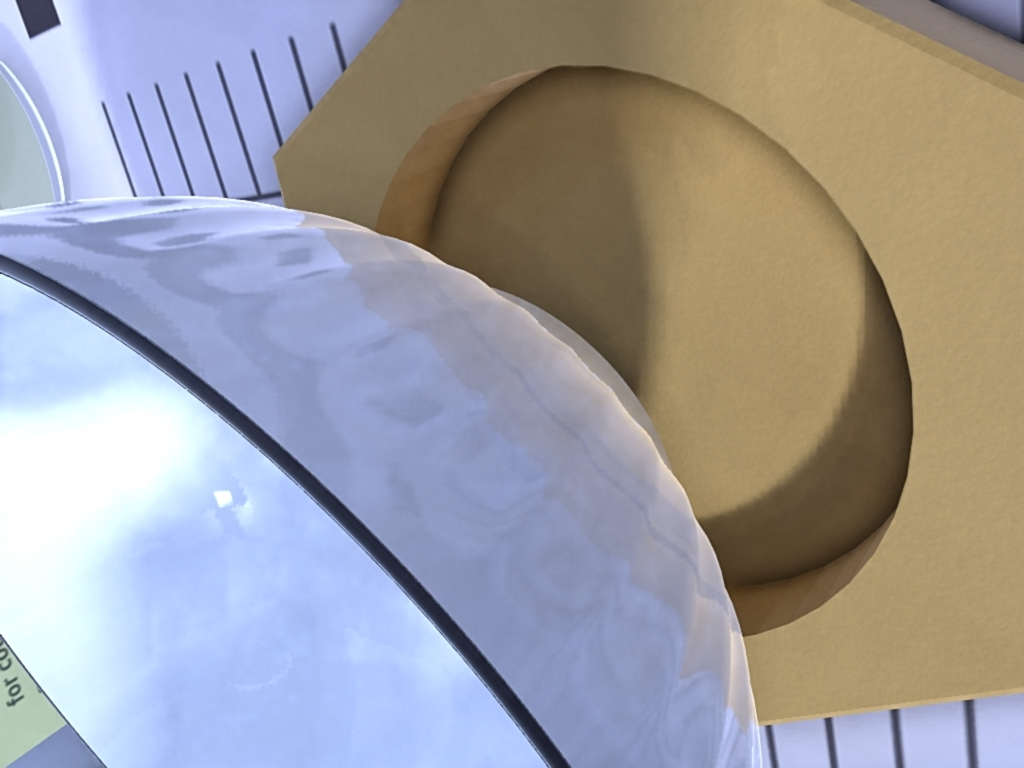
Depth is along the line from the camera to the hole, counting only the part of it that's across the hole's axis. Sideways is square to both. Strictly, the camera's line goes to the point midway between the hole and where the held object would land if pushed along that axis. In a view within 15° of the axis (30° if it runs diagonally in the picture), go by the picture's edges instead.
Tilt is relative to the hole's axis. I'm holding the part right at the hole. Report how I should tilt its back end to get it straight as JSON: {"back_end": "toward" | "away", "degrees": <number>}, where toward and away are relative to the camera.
{"back_end": "toward", "degrees": 6}
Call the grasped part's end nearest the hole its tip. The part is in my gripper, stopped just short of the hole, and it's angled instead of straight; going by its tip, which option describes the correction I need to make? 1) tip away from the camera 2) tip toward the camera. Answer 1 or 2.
1
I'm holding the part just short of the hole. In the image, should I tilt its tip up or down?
Down
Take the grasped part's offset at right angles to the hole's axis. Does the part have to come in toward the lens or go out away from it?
in
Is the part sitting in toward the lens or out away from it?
out
